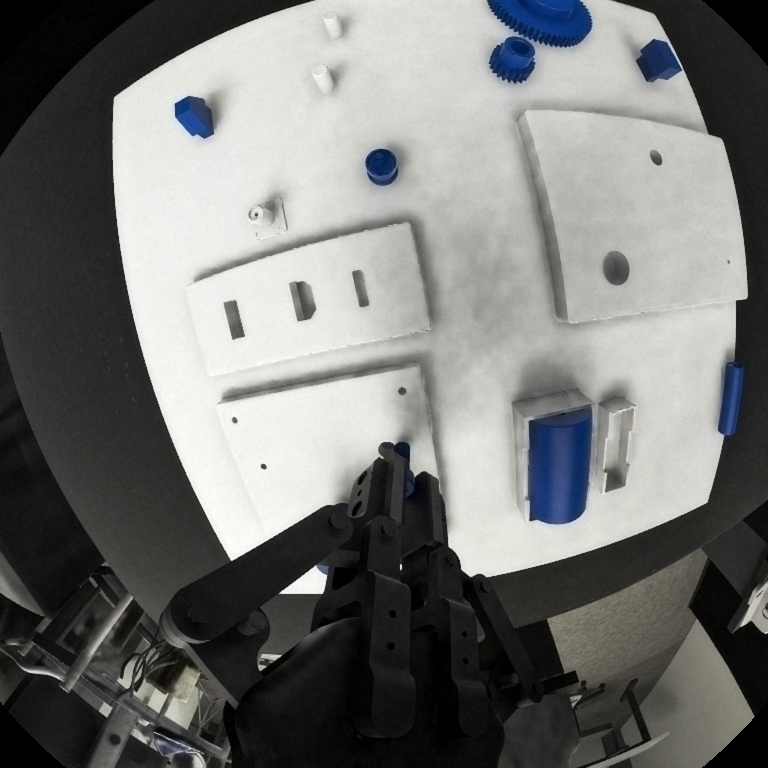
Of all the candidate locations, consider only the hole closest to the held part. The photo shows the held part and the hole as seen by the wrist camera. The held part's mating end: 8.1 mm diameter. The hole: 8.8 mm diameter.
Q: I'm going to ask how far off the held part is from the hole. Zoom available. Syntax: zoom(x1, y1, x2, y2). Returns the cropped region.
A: zoom(360, 380, 460, 480)
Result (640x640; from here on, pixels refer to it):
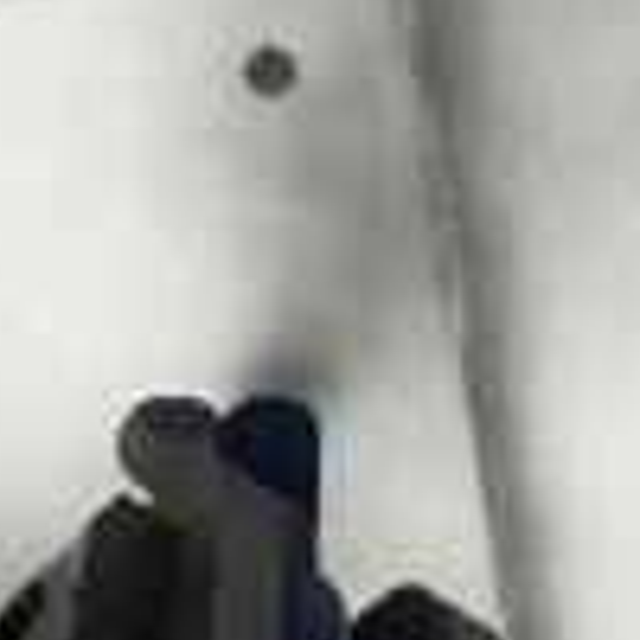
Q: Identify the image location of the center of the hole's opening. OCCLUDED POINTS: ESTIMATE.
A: (173, 447)
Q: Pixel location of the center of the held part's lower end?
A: (268, 431)
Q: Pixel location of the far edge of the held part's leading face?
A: (265, 471)
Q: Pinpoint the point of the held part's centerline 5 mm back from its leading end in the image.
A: (266, 474)
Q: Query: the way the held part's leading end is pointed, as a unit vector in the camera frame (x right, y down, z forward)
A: [0.08, -0.50, 0.86]
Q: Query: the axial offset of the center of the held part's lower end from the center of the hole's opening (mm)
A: 2.5
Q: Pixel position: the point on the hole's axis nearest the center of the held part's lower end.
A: (171, 462)
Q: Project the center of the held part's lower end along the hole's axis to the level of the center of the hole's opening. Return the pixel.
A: (269, 416)
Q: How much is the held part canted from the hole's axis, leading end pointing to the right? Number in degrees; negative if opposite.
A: +1
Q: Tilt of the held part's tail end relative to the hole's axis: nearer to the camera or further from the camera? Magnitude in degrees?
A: 13° further
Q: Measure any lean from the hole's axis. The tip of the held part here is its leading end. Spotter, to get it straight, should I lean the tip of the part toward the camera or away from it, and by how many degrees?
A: Away from the camera, 13°
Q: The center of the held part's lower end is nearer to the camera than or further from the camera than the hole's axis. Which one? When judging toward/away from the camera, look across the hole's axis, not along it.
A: nearer
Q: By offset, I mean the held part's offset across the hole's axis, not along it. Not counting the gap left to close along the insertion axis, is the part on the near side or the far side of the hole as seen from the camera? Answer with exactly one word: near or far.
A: near
